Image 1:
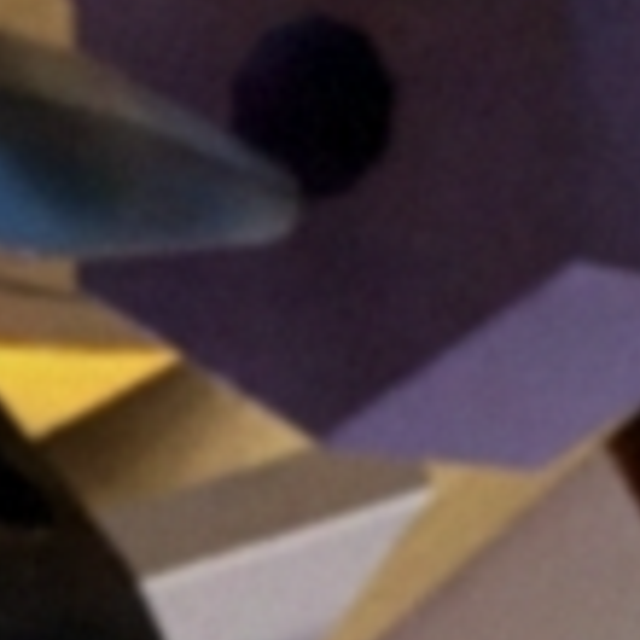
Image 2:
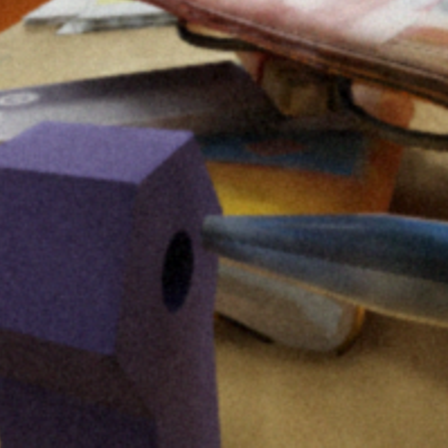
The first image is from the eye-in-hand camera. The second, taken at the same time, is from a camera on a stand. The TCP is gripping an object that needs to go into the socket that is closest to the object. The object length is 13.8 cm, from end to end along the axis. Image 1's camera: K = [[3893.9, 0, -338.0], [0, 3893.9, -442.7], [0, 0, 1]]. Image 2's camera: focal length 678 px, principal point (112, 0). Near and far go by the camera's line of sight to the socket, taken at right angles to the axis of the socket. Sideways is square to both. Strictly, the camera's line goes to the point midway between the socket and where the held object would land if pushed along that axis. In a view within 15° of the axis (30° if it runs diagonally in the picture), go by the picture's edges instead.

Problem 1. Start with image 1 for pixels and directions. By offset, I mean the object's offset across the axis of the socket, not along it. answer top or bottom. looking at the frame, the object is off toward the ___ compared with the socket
bottom
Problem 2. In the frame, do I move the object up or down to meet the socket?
up
